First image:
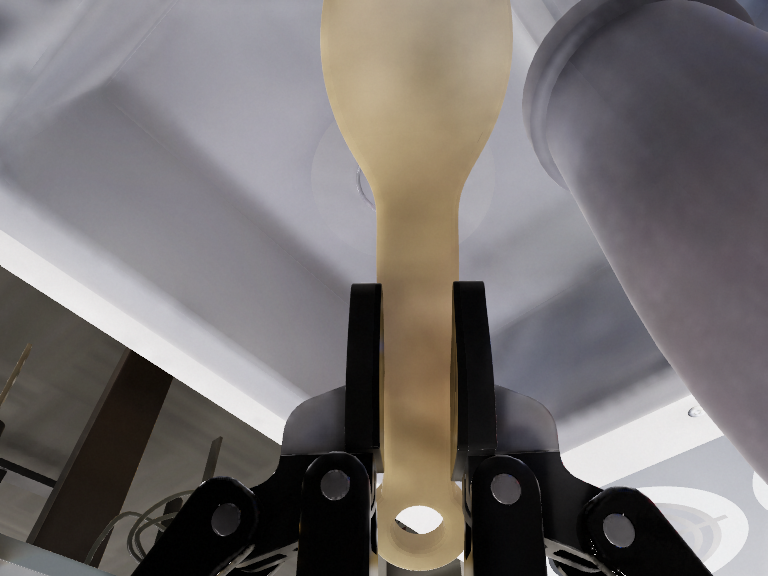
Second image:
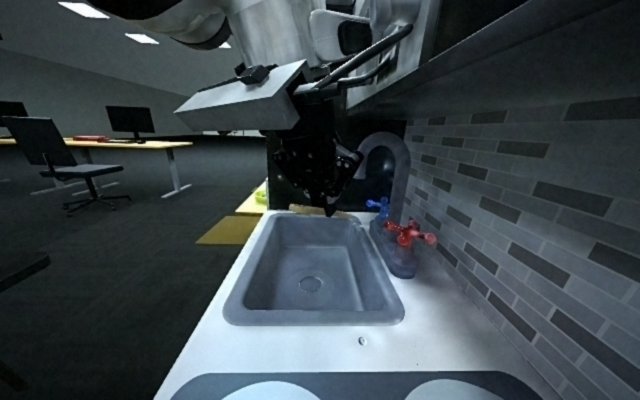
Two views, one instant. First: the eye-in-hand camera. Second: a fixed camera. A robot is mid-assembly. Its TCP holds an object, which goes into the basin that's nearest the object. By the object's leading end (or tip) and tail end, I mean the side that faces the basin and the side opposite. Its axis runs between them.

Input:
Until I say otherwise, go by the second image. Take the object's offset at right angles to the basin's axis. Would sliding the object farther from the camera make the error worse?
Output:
Yes
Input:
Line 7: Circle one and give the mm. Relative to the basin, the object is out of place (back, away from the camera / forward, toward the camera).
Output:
Back, away from the camera, 20.3 mm
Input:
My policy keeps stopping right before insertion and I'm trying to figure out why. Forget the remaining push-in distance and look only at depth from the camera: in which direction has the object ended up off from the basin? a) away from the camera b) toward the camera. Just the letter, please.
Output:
a
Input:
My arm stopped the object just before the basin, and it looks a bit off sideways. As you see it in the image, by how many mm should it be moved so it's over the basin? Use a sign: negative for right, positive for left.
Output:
+15.8 mm
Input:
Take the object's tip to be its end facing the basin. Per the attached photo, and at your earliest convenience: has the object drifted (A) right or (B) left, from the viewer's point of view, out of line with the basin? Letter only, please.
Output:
A
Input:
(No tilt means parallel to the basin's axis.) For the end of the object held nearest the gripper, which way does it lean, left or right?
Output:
right
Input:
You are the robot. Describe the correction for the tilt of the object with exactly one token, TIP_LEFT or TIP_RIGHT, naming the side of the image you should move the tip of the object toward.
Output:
TIP_RIGHT
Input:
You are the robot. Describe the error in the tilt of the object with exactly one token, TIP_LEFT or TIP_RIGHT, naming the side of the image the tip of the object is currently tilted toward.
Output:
TIP_LEFT
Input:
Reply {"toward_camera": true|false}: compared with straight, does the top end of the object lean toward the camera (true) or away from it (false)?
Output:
{"toward_camera": false}
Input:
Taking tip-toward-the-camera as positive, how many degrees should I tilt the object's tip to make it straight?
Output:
-18 degrees
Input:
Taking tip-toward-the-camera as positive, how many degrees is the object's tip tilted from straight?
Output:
18 degrees
